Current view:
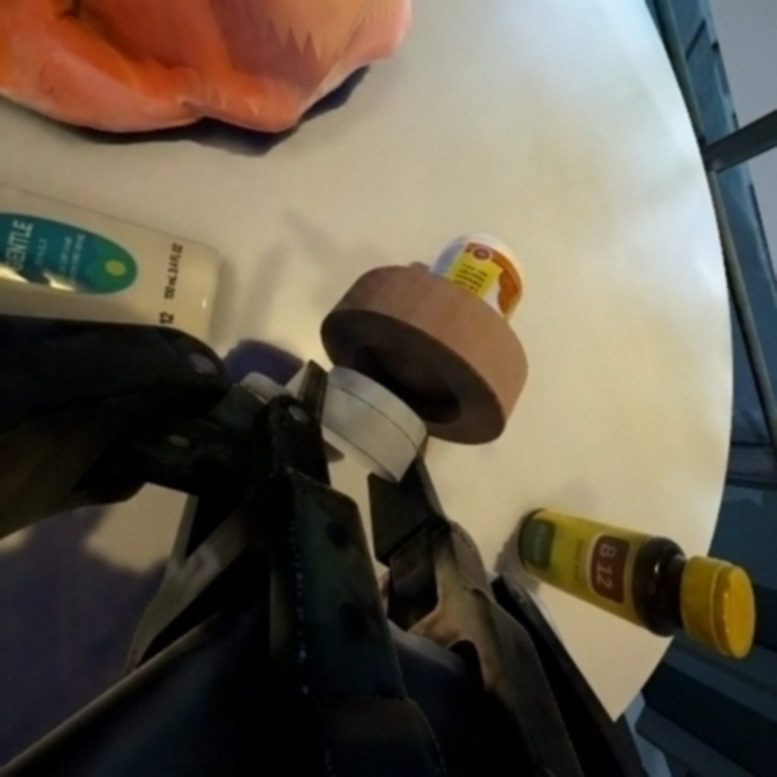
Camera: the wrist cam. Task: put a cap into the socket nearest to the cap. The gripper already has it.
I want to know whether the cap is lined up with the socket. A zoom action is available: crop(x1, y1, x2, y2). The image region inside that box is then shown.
crop(320, 280, 530, 490)
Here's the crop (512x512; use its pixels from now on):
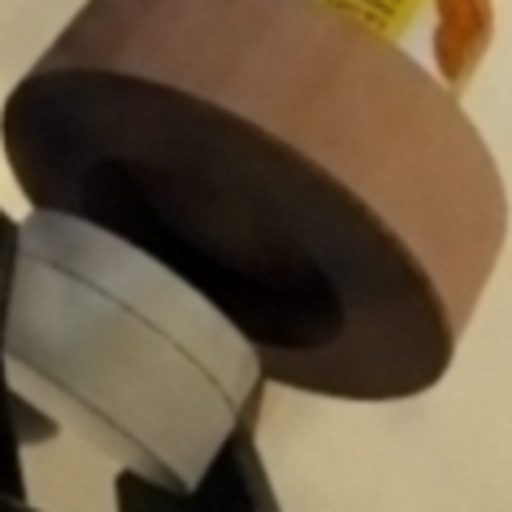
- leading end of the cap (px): (138, 300)
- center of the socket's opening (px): (205, 262)
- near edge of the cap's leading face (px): (159, 262)
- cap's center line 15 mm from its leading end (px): (74, 392)
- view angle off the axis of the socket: 66°
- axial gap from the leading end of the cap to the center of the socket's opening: 11 mm
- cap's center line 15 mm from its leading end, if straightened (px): (78, 393)
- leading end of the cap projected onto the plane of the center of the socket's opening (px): (181, 236)

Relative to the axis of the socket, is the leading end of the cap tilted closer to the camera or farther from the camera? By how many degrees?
closer, 4°

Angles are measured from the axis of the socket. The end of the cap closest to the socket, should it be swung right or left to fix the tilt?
It should be swung left.

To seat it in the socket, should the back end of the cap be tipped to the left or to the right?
right

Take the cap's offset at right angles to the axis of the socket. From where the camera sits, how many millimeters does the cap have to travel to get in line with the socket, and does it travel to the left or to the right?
5 mm, to the right

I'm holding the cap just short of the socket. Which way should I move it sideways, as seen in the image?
Right.
